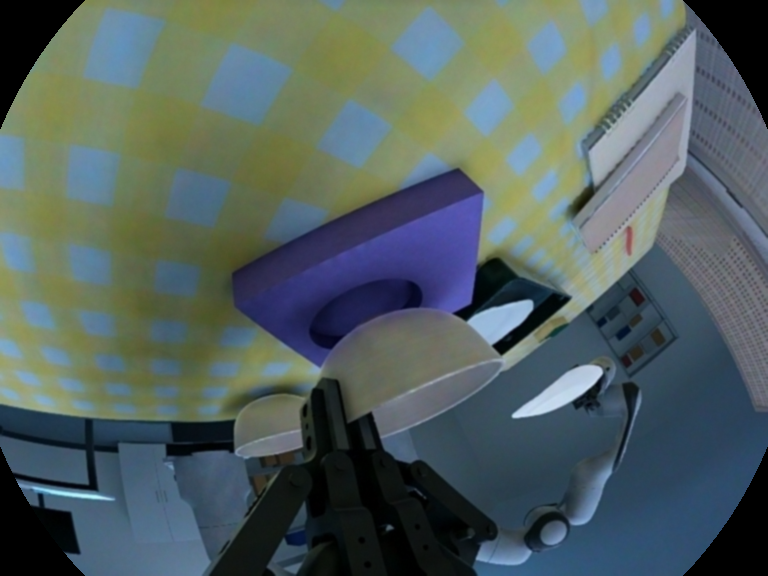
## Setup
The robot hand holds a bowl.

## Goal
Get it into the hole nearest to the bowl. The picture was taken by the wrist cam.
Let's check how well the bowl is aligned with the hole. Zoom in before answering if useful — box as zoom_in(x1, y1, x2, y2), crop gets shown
zoom_in(230, 230, 480, 480)
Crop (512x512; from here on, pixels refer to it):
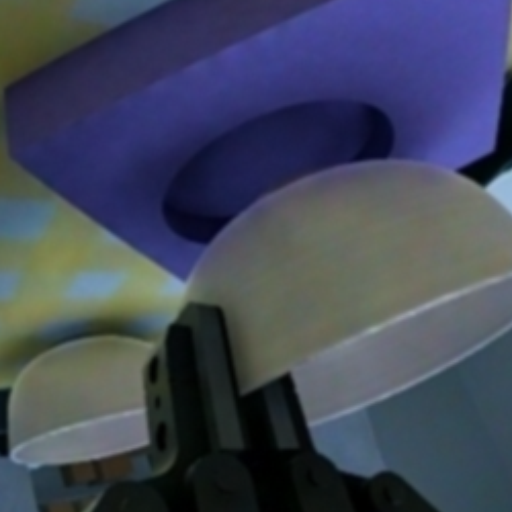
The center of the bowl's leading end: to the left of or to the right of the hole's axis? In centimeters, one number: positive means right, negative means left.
+0.43
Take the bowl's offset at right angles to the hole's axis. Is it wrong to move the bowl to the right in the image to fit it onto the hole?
Yes
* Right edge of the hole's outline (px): [394, 133]
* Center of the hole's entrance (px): [282, 182]
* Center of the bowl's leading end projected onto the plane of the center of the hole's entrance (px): [292, 172]
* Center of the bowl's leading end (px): [308, 208]
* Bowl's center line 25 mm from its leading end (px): [338, 274]
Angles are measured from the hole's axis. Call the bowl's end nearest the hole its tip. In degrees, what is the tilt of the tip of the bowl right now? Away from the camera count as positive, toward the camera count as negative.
+2°
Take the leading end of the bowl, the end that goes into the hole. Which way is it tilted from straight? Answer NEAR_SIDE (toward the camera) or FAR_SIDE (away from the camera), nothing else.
FAR_SIDE
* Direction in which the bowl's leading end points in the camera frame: [-0.37, -0.74, 0.56]
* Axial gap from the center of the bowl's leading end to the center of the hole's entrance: 1.48 cm
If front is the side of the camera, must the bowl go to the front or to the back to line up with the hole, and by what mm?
To the back, 4.2 mm.
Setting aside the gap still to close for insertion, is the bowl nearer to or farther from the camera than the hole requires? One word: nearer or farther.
nearer
